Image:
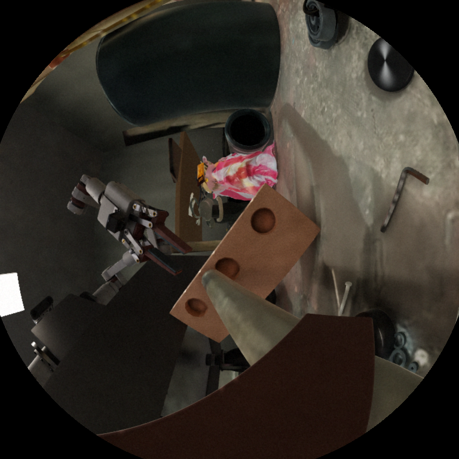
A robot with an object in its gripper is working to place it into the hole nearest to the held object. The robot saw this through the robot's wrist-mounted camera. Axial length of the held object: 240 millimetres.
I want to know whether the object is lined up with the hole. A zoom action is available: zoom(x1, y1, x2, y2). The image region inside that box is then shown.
zoom(160, 240, 270, 350)
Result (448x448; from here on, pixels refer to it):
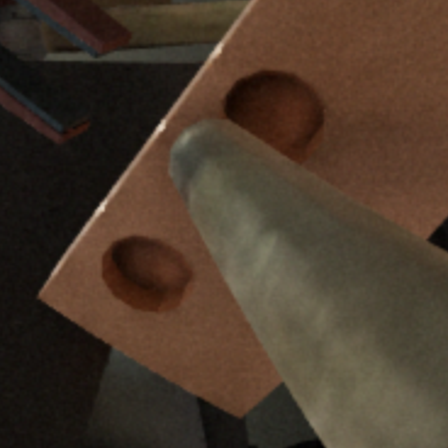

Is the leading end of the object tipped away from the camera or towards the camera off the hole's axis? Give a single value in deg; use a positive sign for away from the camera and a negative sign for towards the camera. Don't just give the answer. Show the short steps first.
Leading end at [213, 161]
50 mm back along its center line: [250, 208]
If it were straight, that would be at [182, 248]
The difference has a component of 48.2 px towards the camera
At about 3.5 px/mm, that's 48.2 / 3.5 = 13.8 mm
Its rear end leans asin(13.8 / 50) = 16° that way, so its leading end points away from the camera
So: 16

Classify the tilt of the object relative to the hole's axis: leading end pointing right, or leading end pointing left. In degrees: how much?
15° left

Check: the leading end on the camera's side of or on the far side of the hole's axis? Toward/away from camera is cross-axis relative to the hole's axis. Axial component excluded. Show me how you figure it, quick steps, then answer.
Leading end at [213, 161], hole at [272, 121]
Gap along the axis ≈ 8.4 mm
Pushed straight in, it lands at [216, 149]
Its miss has a component of 42.1 px away from the camera
Scale that way ≈ 2.9 px/mm
Offset = 42.1 / 2.9 = 14.5 mm
So: Far side

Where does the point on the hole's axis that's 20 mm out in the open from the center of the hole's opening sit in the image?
[267, 147]

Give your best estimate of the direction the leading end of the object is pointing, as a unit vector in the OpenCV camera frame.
[-0.27, 0.06, 0.96]

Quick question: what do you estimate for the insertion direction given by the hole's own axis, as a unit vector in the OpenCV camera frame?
[0.05, -0.14, 0.99]

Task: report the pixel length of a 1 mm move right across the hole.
3.2

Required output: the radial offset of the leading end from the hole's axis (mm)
20.5
